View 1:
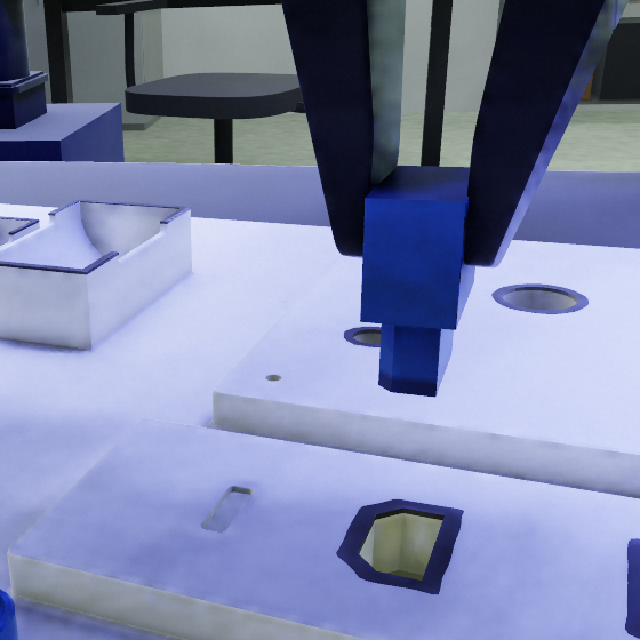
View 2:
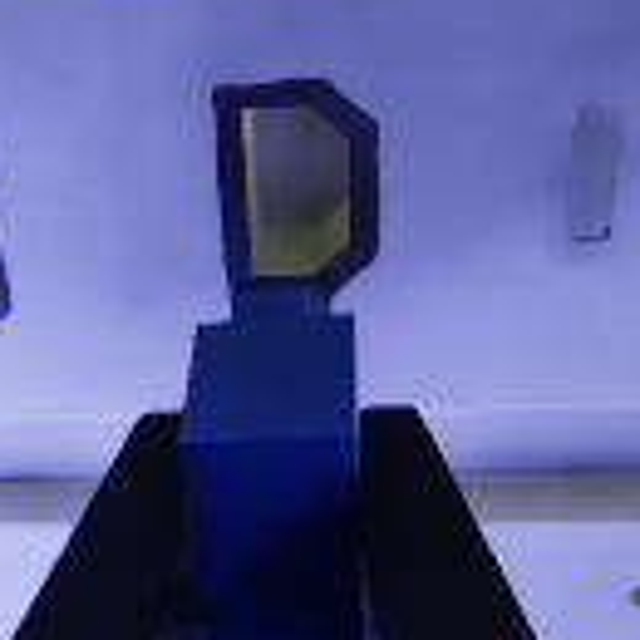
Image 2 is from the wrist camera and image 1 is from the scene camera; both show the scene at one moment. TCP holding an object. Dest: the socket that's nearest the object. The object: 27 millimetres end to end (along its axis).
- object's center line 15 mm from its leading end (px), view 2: (283, 462)
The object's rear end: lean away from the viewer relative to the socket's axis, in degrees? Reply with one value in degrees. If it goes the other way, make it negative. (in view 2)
+1
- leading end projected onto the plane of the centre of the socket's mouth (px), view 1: (402, 529)
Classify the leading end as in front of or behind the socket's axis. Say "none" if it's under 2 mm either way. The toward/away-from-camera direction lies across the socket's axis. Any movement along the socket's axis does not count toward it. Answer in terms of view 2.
behind
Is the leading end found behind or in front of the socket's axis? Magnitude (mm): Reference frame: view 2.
2.9 mm behind
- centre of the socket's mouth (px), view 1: (399, 539)
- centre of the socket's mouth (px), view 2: (297, 195)
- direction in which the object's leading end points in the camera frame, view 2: [0.17, -0.60, 0.78]
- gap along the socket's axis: 26.3 mm
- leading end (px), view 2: (289, 360)
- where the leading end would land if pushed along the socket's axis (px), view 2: (300, 222)
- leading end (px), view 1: (415, 371)
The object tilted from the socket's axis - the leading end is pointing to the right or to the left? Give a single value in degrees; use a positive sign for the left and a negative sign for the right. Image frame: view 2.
+1
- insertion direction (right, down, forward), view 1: [0.05, 0.90, 0.42]
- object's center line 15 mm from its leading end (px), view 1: (421, 268)
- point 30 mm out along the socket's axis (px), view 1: (414, 354)
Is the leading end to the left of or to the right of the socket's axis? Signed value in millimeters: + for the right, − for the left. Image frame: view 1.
+0.3
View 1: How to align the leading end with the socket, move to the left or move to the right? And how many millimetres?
0.3 mm left
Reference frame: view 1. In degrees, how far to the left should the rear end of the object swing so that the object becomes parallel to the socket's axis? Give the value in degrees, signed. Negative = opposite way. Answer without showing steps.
-1
